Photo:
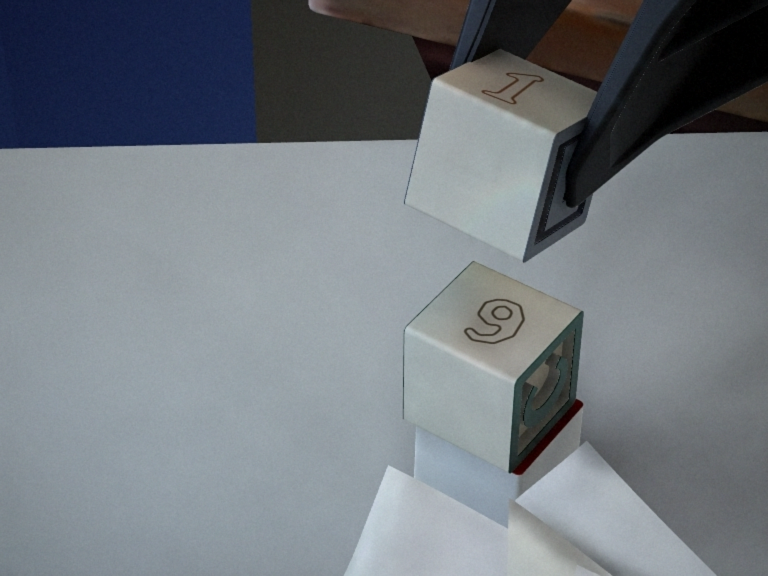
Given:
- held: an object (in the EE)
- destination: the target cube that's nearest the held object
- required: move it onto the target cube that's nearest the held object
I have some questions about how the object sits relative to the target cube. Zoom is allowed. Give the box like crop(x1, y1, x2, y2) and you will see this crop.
crop(310, 0, 720, 410)
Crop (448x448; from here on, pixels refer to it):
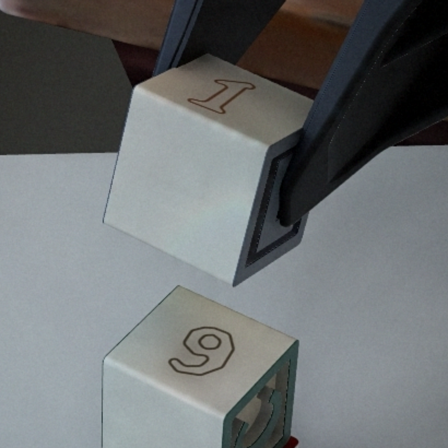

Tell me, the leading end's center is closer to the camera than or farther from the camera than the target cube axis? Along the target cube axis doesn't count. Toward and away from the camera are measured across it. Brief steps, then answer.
Leading end at x=202, y=234, target cube at x=201, y=347
Gap along the axis ≈ 29.9 mm
Pushed straight on, it lands at x=195, y=344
Its miss has a component of 3.0 px farther from the camera
Scale that way ≈ 3.21 px/mm
Offset = 3.0 / 3.21 = 0.9 mm
Final answer: Farther

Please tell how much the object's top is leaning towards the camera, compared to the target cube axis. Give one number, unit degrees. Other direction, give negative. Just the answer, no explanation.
-13

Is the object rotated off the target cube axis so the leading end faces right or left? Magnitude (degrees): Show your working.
Leading end at x=202, y=234
30 mm back along its center line: x=239, y=101
If it were straight, that would be at x=209, y=114
The difference has a component of 28.7 px right
At about 5.17 px/mm, that's 28.7 / 5.17 = 5.6 mm
Its top leans asin(5.6 / 30) = 11° that way, so its leading end points left
Final answer: Left, 11°

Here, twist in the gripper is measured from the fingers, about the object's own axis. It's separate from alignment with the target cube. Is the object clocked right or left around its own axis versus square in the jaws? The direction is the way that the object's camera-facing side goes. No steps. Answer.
Right

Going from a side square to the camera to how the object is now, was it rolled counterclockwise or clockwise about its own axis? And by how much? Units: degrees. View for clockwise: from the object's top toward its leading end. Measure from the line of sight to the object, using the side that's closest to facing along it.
Clockwise, 23°

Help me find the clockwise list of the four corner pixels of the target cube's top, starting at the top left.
x=100, y=358, x=179, y=282, x=301, y=338, x=225, y=418

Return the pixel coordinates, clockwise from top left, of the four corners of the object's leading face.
x=101, y=224, x=174, y=184, x=301, y=244, x=232, y=289

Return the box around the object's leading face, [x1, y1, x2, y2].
[101, 184, 301, 289]

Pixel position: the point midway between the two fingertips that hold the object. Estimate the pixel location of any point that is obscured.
x=216, y=175

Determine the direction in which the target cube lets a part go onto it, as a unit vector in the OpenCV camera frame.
[-0.01, 0.75, 0.66]

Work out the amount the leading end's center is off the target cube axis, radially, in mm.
1.6 mm
